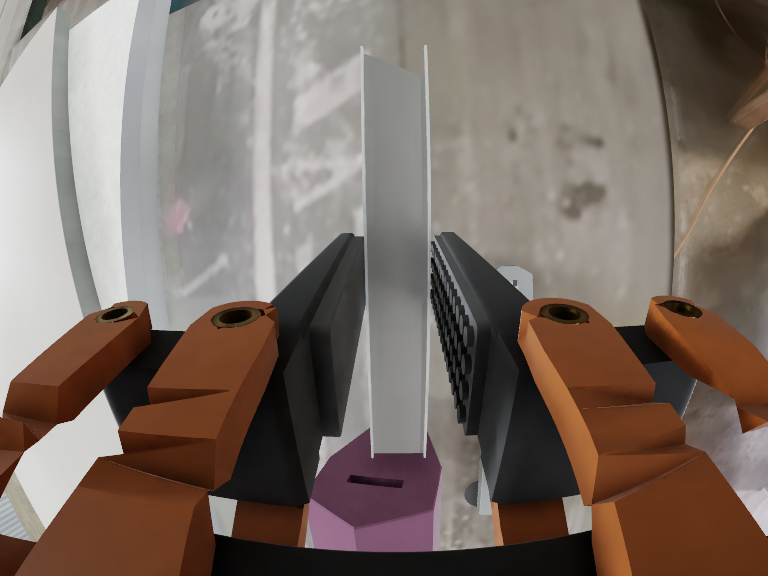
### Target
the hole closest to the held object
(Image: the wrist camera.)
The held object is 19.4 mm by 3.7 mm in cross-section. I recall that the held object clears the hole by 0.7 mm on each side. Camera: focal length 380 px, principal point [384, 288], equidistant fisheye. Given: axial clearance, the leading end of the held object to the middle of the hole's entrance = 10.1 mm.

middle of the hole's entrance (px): [375, 481]
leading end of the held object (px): [398, 455]
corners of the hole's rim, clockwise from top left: [350, 474], [404, 480], [401, 488], [346, 482]
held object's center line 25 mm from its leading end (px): [398, 396]
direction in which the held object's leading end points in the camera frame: [0.02, 0.97, 0.23]
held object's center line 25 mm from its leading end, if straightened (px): [395, 393]
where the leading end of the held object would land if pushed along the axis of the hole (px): [399, 477]
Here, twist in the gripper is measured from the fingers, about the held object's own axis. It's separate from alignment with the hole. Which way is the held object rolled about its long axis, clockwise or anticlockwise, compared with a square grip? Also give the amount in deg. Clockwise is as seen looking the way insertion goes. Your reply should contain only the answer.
0 degrees
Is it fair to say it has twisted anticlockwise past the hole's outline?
Yes
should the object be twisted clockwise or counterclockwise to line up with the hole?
clockwise
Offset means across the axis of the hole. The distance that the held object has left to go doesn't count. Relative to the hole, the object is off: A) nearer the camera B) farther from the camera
B
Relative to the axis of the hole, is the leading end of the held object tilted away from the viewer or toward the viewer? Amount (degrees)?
6 degrees away
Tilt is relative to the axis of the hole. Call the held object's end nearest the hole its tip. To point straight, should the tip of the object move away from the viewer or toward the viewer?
toward
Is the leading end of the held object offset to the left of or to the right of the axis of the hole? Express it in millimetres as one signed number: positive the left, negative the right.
-9
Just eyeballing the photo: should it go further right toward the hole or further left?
It should go further left.
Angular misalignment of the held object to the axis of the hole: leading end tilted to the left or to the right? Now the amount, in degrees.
2 degrees left
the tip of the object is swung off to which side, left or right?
left
